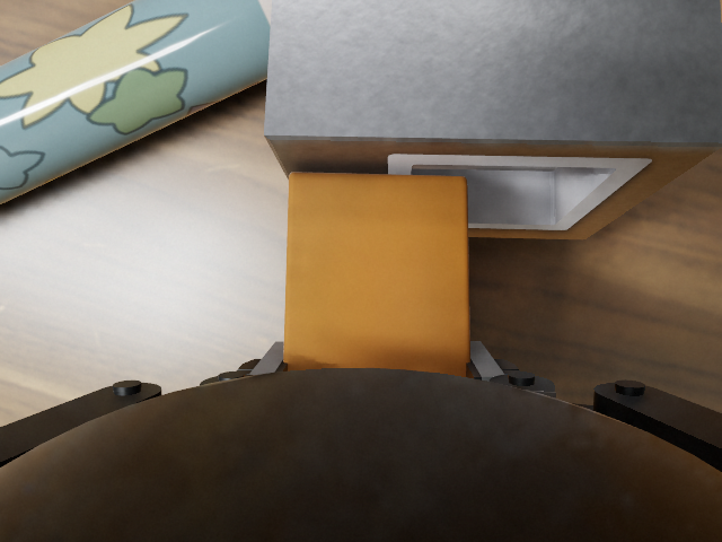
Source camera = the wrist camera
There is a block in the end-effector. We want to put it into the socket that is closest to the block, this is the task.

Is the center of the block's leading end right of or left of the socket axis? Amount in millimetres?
31 mm left

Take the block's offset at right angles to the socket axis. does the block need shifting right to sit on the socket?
yes
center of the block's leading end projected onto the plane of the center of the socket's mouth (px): (379, 196)
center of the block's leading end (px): (378, 202)
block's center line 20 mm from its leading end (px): (376, 274)
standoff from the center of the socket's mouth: 2 mm
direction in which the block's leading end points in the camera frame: [0.04, -0.99, 0.16]

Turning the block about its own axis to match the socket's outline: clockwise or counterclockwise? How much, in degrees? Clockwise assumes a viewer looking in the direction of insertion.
1° counterclockwise
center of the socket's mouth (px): (494, 199)

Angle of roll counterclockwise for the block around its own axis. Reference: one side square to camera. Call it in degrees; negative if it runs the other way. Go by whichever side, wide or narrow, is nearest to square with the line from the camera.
1
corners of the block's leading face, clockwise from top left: (288, 169), (468, 173), (446, 226), (313, 223)
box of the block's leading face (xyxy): [288, 169, 468, 226]
